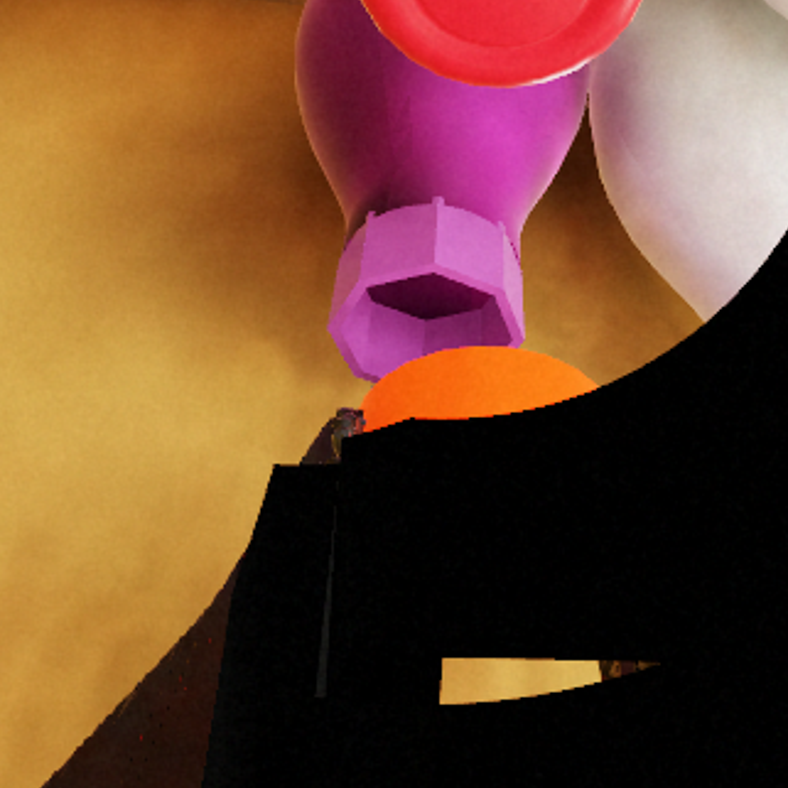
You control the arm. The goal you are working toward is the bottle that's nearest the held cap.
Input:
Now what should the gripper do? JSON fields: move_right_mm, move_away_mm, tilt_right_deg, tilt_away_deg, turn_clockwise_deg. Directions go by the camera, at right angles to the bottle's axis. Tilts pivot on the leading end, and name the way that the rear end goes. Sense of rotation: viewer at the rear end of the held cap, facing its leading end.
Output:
{"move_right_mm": -7.5, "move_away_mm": -1.3, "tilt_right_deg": 0, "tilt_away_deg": -1, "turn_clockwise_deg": 0}
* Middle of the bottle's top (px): [426, 334]
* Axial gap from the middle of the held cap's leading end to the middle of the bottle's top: 13 mm
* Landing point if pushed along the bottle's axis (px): [485, 342]
